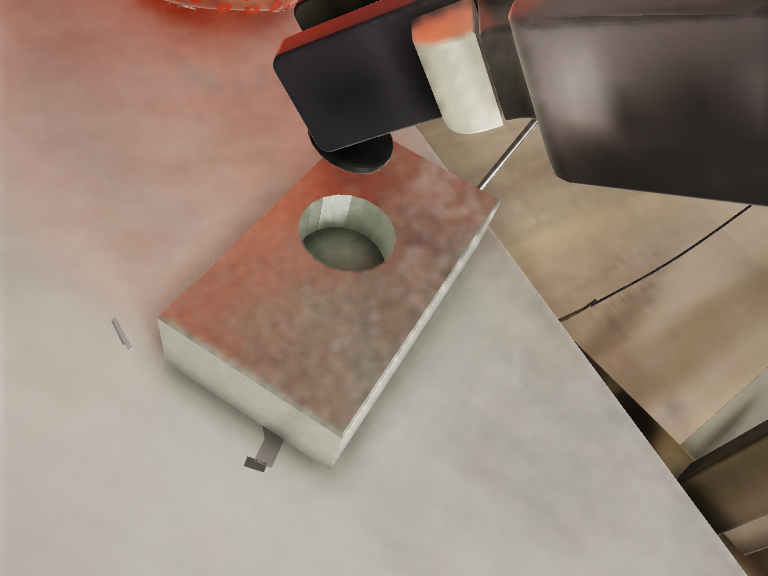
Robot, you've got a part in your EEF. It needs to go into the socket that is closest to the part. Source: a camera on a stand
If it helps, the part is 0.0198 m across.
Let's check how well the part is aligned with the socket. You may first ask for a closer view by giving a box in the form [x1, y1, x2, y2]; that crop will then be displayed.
[180, 20, 470, 310]
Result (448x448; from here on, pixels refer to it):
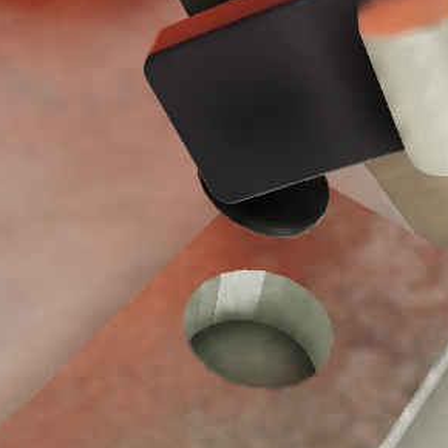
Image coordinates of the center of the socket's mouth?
x=259, y=326
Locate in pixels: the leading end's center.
x=260, y=187
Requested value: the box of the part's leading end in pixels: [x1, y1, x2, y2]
[195, 136, 322, 240]
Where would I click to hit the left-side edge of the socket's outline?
x=183, y=310
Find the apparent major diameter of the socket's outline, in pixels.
152 px
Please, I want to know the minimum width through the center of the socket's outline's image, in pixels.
116 px
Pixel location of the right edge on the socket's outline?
x=333, y=343
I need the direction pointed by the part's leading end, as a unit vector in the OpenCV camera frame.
[-0.40, 0.51, 0.77]
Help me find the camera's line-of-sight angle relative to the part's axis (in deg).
50°
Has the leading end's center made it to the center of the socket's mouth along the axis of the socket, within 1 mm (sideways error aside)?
No
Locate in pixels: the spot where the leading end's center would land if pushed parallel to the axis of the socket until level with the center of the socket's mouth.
x=244, y=269
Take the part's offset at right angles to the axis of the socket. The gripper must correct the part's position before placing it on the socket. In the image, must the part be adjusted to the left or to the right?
To the right
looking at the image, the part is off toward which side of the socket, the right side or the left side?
the left side
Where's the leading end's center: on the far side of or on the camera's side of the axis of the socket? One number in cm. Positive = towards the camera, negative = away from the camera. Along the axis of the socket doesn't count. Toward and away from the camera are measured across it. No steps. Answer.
-1.12
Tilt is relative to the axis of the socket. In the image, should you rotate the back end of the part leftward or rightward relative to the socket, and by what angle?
Leftward, 12°
